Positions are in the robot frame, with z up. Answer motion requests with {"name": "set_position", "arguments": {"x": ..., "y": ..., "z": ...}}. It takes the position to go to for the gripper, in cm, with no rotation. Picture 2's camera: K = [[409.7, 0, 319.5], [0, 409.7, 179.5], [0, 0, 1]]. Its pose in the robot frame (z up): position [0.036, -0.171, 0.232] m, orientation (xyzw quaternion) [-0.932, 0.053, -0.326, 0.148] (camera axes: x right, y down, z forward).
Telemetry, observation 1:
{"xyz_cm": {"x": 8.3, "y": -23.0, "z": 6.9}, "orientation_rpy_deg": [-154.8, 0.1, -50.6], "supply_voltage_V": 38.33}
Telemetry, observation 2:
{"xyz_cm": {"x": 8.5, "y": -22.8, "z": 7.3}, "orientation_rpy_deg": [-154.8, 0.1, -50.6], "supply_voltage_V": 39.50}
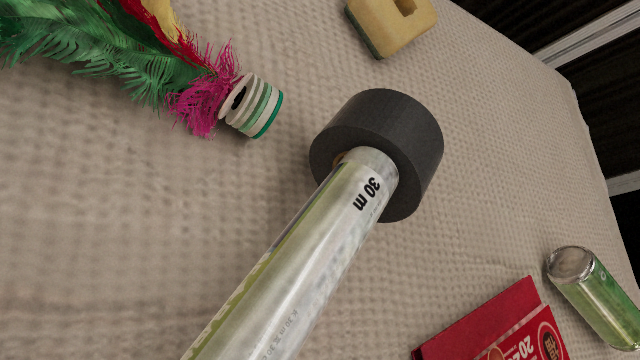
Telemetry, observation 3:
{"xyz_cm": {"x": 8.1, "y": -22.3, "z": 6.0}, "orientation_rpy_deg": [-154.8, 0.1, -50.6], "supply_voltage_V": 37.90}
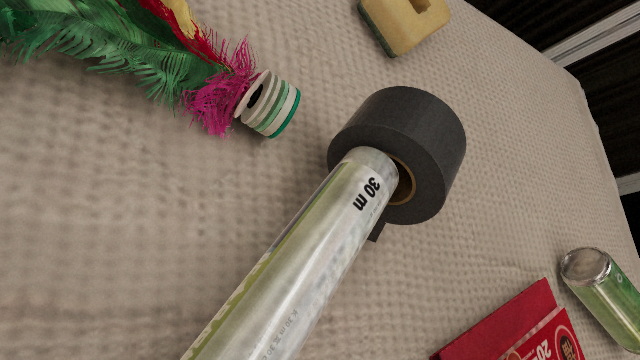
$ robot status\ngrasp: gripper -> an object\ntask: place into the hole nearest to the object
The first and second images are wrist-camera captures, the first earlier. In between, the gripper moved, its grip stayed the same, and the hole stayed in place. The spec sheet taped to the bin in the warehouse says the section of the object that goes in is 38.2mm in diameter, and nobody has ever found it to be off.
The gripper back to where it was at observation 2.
{"name": "set_position", "arguments": {"x": 8.5, "y": -22.8, "z": 7.3}}
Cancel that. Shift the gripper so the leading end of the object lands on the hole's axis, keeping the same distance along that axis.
{"name": "set_position", "arguments": {"x": 8.7, "y": -23.0, "z": 6.1}}
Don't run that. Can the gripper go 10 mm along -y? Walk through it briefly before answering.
Now at {"x": 8.1, "y": -22.3, "z": 6.0}
Move by {"x": 0.0, "y": -1.0, "z": 0.0}
x: 8.1 + 0.0 = 8.1
y: -22.3 - 1.0 = -23.3
z: 6.0 + 0.0 = 6.0
So: {"name": "set_position", "arguments": {"x": 8.1, "y": -23.3, "z": 6.0}}
